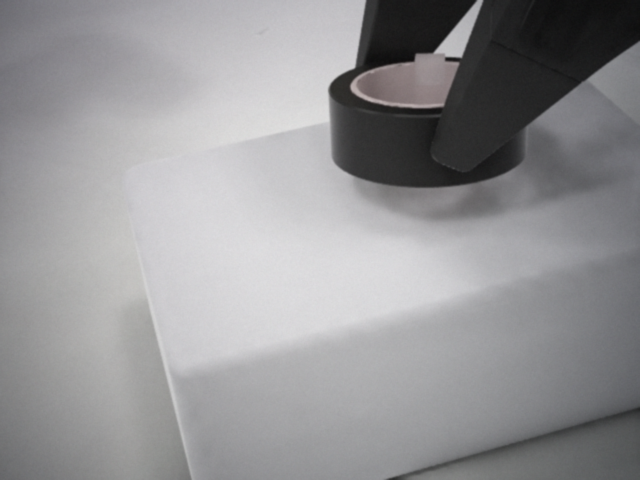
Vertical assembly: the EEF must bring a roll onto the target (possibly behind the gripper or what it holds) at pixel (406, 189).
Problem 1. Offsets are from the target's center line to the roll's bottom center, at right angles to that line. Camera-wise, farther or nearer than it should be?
Farther
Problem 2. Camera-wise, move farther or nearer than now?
Nearer
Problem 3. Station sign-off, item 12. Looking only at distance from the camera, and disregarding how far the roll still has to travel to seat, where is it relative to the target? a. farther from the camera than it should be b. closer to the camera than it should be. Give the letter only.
a
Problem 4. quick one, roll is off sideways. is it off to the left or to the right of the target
to the right
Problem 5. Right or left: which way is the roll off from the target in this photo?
It's off to the right.
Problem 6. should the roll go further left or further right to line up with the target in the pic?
further left
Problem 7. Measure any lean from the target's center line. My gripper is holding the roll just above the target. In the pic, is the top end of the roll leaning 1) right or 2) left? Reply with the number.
1
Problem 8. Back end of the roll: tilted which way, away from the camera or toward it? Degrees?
Away from the camera, 9°
